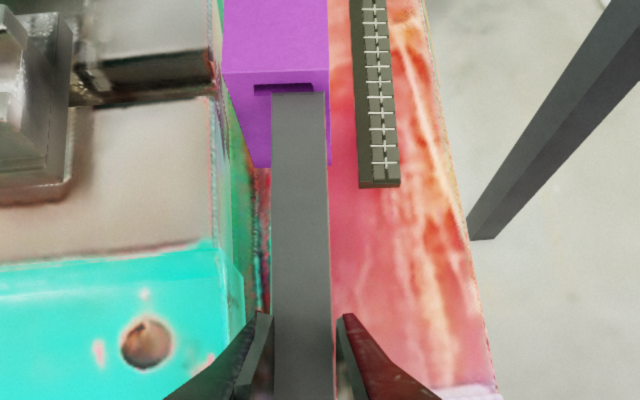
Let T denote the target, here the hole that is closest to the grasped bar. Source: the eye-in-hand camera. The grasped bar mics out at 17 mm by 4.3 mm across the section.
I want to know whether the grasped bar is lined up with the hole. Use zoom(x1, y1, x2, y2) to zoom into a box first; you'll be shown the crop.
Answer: zoom(170, 60, 400, 290)
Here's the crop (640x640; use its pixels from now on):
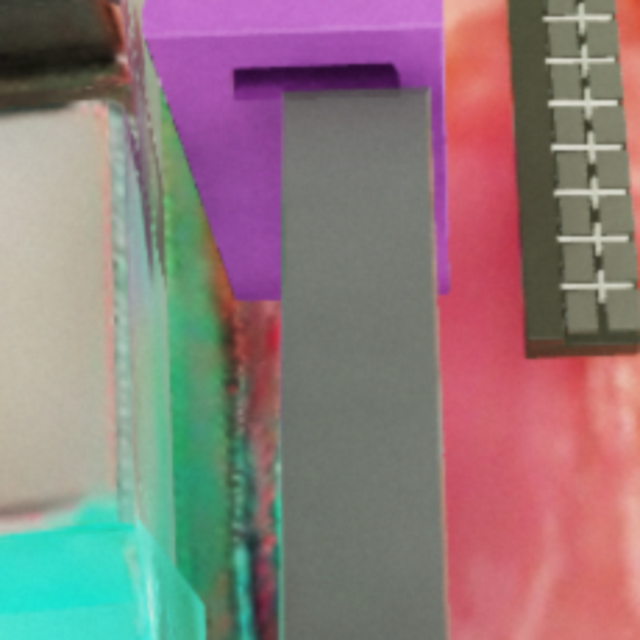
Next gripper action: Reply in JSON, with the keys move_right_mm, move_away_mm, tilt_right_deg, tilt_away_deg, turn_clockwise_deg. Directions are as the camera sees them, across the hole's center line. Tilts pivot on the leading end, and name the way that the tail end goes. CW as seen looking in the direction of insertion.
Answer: {"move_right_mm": -4.8, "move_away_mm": -1.4, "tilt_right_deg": 0, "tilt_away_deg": 1, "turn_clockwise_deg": -1}
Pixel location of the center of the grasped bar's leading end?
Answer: x=356, y=93
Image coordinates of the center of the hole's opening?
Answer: x=314, y=81
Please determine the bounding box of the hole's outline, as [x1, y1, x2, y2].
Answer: [227, 63, 400, 99]
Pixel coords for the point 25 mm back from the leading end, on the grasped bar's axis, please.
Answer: x=359, y=291
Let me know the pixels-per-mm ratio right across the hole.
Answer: 8.8
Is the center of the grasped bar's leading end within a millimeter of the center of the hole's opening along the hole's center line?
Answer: yes
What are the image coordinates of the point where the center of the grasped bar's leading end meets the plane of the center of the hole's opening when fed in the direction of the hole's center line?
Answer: x=356, y=88
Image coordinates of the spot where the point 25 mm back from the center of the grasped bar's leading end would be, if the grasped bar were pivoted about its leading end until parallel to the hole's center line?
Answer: x=357, y=292
